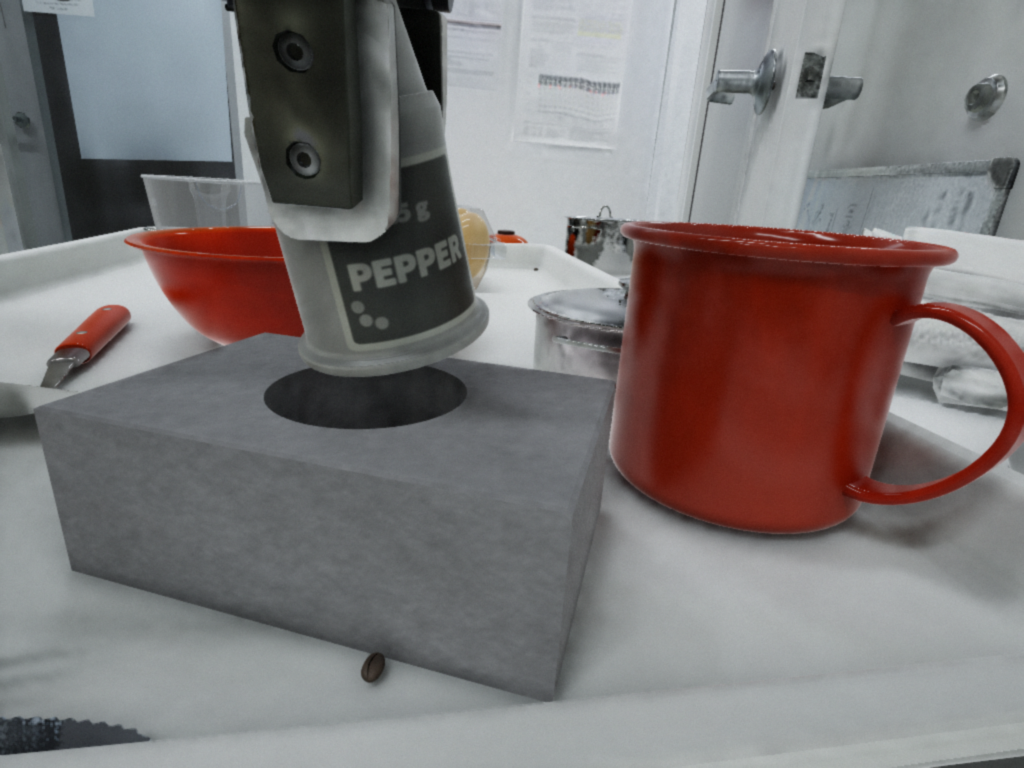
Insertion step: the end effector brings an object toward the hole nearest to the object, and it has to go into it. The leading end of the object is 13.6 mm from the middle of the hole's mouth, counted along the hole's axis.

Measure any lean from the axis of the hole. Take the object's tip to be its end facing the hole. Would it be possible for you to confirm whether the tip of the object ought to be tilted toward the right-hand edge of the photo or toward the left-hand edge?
It ought to be tilted toward the left-hand edge.
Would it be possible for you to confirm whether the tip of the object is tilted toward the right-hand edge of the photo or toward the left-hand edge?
It is tilted toward the right-hand edge.
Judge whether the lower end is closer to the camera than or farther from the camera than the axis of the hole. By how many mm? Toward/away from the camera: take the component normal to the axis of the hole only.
Farther, 3.1 mm
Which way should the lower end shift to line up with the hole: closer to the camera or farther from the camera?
Closer
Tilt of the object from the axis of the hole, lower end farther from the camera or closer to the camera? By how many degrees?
Farther, 7.9°
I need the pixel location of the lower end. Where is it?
(397, 332)
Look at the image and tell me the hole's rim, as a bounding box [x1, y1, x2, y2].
[264, 360, 466, 428]
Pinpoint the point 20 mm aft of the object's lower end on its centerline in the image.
(377, 253)
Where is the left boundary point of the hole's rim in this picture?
(265, 391)
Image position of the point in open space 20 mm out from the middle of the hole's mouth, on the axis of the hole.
(367, 309)
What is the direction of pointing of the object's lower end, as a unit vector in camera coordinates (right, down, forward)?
[0.12, 0.86, 0.49]
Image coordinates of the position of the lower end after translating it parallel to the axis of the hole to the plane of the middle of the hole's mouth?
(397, 384)
